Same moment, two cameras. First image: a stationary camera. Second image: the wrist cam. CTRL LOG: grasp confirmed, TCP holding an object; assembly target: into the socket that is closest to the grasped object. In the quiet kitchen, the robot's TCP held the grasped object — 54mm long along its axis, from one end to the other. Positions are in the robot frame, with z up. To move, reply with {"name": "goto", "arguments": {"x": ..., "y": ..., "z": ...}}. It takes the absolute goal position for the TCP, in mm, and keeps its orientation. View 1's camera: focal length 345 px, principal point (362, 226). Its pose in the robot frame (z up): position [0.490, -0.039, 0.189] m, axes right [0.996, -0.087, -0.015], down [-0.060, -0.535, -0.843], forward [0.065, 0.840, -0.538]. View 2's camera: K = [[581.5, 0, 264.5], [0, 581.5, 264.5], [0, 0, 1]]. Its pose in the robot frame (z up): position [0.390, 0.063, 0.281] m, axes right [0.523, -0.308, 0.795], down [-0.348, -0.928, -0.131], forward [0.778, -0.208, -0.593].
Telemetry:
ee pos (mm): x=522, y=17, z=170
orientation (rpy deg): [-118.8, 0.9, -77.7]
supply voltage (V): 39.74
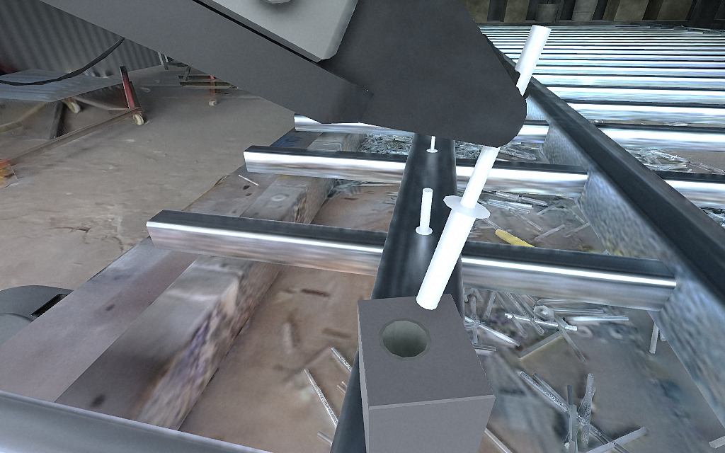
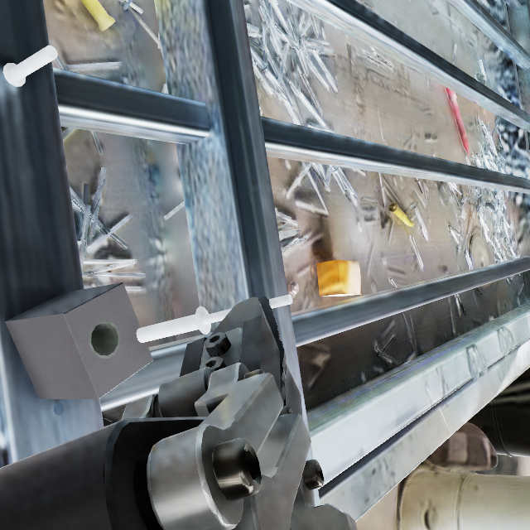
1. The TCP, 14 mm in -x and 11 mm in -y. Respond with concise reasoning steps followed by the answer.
Now at x=522, y=17, z=170
Move by x=-14, y=-11, z=0
x: 522 - 14 = 508
y: 17 - 11 = 6
z: 170 + 0 = 170
=> {"name": "goto", "arguments": {"x": 508, "y": 6, "z": 170}}
